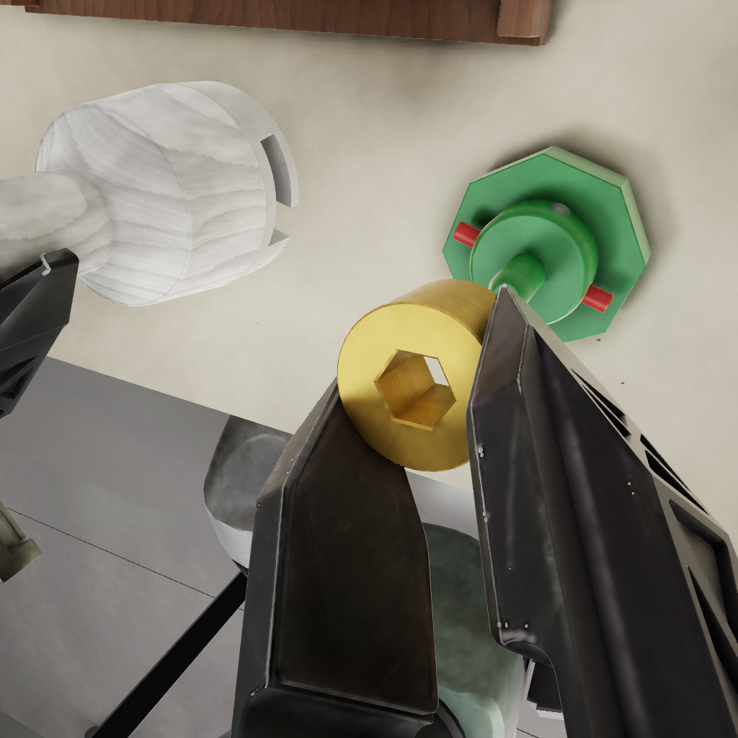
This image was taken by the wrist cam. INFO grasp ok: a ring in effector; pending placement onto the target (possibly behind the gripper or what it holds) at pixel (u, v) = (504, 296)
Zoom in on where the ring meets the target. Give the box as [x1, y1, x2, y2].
[360, 240, 610, 490]
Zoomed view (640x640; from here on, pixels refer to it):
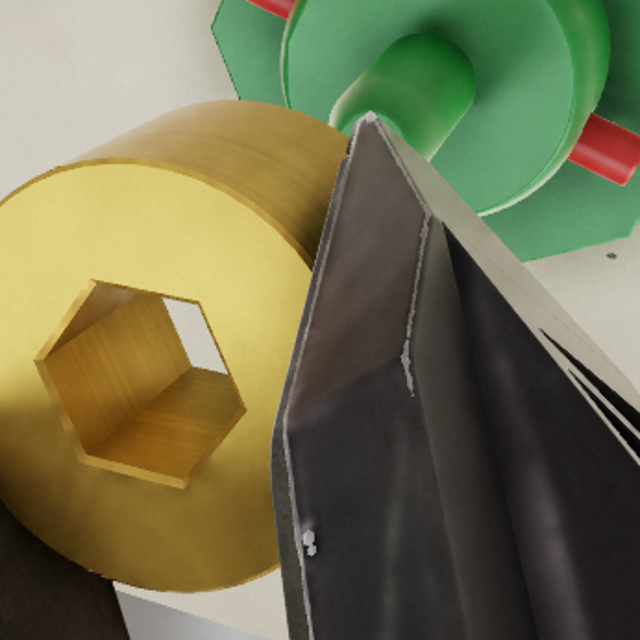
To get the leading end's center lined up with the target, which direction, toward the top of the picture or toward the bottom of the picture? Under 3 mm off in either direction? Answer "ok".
ok
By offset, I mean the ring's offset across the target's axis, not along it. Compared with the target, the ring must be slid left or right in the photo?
Left
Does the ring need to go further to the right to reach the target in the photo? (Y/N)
N
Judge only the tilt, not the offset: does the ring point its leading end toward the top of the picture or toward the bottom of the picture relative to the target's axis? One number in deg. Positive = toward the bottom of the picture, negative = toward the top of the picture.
7
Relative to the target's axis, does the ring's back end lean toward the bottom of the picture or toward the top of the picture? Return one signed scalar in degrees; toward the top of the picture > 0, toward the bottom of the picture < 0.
7
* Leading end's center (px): [244, 298]
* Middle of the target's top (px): [371, 145]
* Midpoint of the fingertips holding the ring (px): [193, 267]
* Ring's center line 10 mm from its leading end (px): [185, 346]
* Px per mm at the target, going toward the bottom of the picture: 11.6
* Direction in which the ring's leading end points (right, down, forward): [0.46, -0.30, 0.83]
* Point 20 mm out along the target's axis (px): [292, 237]
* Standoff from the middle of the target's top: 33 mm
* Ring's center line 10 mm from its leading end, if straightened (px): [188, 364]
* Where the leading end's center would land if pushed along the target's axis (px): [385, 131]
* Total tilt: 7°
